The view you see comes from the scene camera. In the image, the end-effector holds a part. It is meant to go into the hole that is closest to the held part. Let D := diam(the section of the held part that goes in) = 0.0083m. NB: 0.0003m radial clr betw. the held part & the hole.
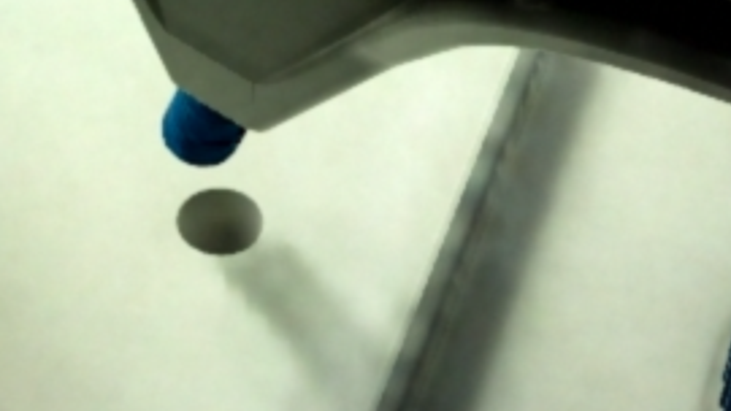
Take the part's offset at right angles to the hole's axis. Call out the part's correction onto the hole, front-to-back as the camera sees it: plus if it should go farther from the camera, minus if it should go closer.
-3 mm

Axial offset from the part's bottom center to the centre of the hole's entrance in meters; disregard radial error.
0.011 m

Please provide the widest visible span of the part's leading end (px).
81

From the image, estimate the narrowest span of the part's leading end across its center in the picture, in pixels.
70

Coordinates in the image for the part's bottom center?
[200, 132]

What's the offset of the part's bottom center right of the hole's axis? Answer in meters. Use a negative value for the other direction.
-0.002

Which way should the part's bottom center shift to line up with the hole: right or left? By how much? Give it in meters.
0.002 m right

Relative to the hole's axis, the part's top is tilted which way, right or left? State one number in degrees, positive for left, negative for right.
-13

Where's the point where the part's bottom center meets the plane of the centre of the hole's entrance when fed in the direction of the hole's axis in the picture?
[198, 200]

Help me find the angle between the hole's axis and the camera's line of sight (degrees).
40

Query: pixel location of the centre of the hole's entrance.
[220, 220]

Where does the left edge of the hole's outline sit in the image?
[177, 219]

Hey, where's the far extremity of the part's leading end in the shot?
[203, 96]

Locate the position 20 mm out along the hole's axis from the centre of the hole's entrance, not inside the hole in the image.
[224, 92]

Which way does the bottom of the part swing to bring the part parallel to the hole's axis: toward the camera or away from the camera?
Toward

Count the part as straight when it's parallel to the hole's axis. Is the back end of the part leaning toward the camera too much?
Yes

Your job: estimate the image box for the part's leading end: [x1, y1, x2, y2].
[161, 96, 238, 168]
